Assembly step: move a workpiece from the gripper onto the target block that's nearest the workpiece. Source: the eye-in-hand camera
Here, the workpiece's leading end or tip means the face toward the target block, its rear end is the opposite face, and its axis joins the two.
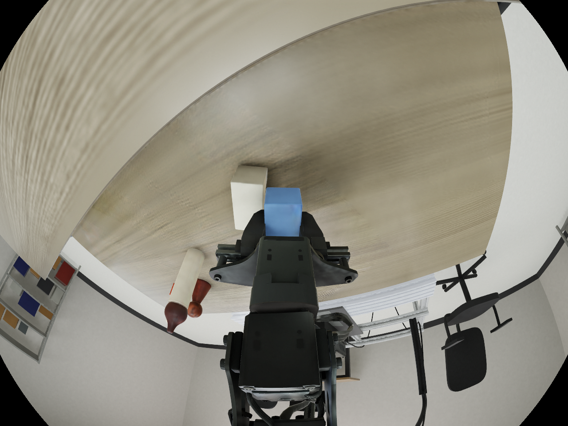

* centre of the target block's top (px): x=247, y=209
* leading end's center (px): x=282, y=216
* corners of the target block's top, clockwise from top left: x=230, y=181, x=263, y=185, x=262, y=233, x=234, y=229
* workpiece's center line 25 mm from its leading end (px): x=282, y=233
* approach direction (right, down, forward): [0.07, -0.68, 0.73]
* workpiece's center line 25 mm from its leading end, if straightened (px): x=280, y=237
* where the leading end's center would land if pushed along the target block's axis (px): x=282, y=211
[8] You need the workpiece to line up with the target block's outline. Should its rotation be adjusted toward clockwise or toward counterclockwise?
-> It should be adjusted toward clockwise.
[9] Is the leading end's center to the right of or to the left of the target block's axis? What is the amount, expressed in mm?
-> right, 33.2 mm
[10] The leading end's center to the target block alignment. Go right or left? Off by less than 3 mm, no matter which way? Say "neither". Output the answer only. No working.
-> left
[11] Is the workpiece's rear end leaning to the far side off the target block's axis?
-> no
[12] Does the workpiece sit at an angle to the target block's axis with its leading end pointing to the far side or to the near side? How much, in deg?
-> far side, 10 degrees
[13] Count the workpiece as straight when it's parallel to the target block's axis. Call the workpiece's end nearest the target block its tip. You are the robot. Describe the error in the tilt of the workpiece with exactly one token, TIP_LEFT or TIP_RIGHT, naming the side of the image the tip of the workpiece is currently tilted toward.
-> TIP_LEFT
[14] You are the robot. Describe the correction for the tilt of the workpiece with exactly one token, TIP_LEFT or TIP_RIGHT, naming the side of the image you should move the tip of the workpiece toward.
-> TIP_RIGHT
